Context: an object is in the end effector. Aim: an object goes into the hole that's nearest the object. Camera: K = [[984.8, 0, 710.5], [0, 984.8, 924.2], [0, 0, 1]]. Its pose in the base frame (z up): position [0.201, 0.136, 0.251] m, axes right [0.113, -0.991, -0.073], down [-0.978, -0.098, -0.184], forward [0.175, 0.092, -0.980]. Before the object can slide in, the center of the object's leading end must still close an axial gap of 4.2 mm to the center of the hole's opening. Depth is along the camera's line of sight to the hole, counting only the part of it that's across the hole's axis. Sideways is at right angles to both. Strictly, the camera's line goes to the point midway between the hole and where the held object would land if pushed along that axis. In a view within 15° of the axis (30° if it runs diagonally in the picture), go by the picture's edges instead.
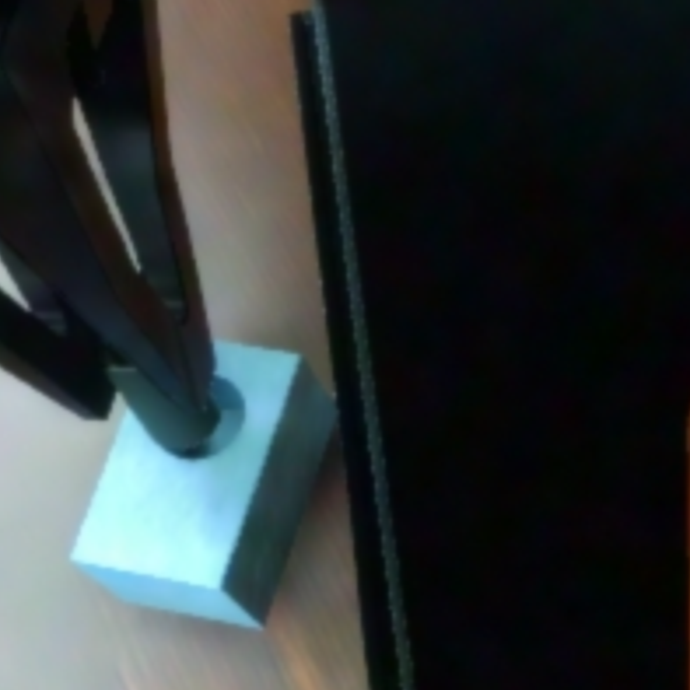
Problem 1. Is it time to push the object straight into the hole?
Not yet. Tilt the object's tail end 8° left and 9° to the near side, pivoting on its leading end. Move the object 3 mm right and 4 mm to the far side. Then slide it straight in.
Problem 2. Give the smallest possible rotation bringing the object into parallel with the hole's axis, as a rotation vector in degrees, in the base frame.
[1, -13, 0]
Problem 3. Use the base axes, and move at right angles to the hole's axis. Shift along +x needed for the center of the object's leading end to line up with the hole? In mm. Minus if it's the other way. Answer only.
+5
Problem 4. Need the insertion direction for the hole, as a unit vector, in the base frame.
[0.00, 0.00, -1.00]
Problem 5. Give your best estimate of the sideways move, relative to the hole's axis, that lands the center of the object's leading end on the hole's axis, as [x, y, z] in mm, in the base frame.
[5.0, 0.8, 0.0]
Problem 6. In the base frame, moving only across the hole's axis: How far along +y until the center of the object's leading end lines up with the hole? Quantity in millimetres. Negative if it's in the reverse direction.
+1
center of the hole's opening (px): (198, 416)
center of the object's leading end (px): (186, 424)
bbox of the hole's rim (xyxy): [152, 374, 245, 460]
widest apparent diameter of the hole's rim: 98 px
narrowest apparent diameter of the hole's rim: 82 px
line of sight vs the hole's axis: 47°
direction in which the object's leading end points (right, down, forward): [0.06, 0.39, 0.92]
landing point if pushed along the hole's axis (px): (197, 437)
